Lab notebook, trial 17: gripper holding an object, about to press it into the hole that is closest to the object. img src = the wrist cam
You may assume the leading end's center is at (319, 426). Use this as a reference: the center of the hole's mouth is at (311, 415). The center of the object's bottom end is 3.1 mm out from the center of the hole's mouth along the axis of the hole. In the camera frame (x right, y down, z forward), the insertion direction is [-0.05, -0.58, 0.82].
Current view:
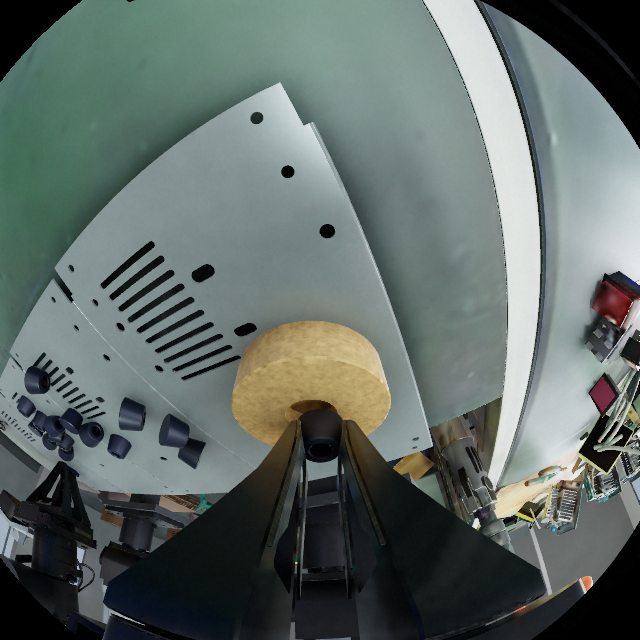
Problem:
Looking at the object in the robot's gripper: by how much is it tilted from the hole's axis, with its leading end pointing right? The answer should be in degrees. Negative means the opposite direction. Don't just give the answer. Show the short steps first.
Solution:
Leading end at (319, 426)
10 mm back along its center line: (320, 445)
If it were straight, that would be at (321, 449)
The difference has a component of 0.4 px left
At about 2.86 px/mm, that's 0.4 / 2.86 = 0.1 mm
Its rear end leans asin(0.1 / 10) = 1° that way, so its leading end points right
=> 1
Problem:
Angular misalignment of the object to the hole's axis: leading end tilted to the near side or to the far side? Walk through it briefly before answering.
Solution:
If it were straight, the object would be seen about 57° from end-on
It's seen about 45° from end-on
Its rear end leans 57 - 45 = 12° to the near side, so its leading end points to the far side
=> far side
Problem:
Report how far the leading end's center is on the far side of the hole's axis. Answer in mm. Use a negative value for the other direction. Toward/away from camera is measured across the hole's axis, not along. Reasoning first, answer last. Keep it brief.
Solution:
Leading end at (319, 426), hole at (311, 415)
Gap along the axis ≈ 3.1 mm
Pushed straight in, it lands at (319, 419)
Its miss has a component of 4.4 px to the far side
Scale that way ≈ 1.46 px/mm
Offset = 4.4 / 1.46 = 3.0 mm
=> 3.0
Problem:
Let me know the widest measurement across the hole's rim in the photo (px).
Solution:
52 px
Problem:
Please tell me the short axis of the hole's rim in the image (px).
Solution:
29 px
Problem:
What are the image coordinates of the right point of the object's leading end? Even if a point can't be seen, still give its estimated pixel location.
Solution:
(344, 425)
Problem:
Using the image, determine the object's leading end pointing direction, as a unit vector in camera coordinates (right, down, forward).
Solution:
[-0.03, -0.38, 0.92]
